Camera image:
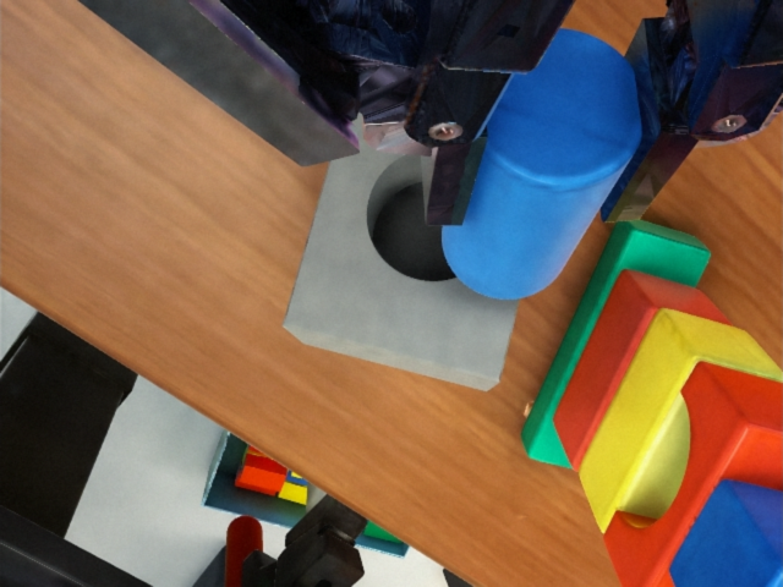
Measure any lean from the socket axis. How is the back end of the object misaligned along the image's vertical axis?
Tilted up
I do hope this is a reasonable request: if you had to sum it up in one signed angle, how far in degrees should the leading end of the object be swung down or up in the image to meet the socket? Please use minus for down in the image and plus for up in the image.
+8°
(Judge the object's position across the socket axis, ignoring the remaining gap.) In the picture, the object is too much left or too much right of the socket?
Too much right
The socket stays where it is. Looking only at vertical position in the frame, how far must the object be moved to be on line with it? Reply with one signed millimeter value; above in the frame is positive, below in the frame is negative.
+7 mm
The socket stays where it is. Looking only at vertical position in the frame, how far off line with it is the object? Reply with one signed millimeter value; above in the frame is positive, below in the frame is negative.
-7 mm
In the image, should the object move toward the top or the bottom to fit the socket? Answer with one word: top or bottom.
top
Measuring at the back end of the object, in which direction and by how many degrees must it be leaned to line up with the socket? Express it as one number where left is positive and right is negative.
+3°
